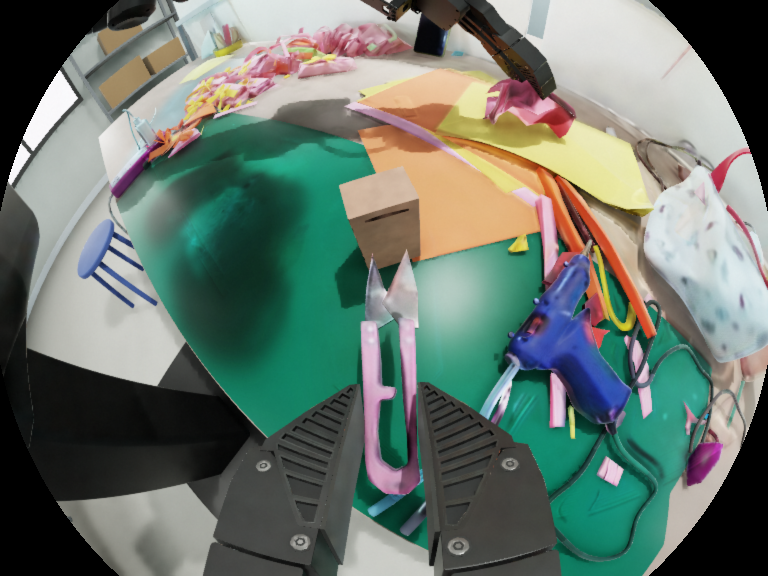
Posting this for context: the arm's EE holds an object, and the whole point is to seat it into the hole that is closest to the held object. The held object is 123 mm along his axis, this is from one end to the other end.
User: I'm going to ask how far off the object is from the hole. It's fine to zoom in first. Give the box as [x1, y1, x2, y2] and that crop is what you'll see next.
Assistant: [300, 180, 550, 430]
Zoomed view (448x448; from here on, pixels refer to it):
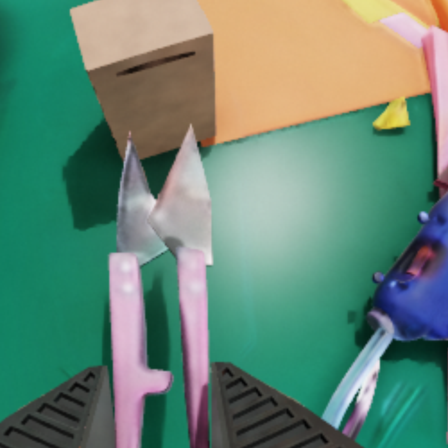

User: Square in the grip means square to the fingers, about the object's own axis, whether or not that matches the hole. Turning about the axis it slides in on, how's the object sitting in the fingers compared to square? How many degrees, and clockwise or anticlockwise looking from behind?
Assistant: 5.8 degrees anticlockwise

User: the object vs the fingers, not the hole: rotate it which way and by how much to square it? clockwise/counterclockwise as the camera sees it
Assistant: clockwise, 5.8°

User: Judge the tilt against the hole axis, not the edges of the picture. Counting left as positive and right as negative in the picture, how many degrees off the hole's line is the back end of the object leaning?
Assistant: 13.1°

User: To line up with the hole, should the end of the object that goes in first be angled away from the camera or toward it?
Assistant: toward

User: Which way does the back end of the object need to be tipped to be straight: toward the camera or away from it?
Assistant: The back end needs to be tipped away from the camera.

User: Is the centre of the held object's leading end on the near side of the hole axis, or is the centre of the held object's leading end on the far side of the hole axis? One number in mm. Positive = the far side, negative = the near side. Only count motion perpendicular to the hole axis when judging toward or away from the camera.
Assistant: 1

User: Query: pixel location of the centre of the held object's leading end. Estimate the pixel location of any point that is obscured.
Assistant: (160, 128)

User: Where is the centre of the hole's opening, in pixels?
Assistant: (155, 63)

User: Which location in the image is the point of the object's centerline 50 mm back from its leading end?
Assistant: (166, 280)

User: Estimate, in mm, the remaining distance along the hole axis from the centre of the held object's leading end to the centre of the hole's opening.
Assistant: 24 mm

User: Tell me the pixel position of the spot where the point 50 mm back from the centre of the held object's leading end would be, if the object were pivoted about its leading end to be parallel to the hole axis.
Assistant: (211, 277)

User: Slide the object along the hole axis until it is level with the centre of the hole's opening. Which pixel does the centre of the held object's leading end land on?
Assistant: (139, 70)
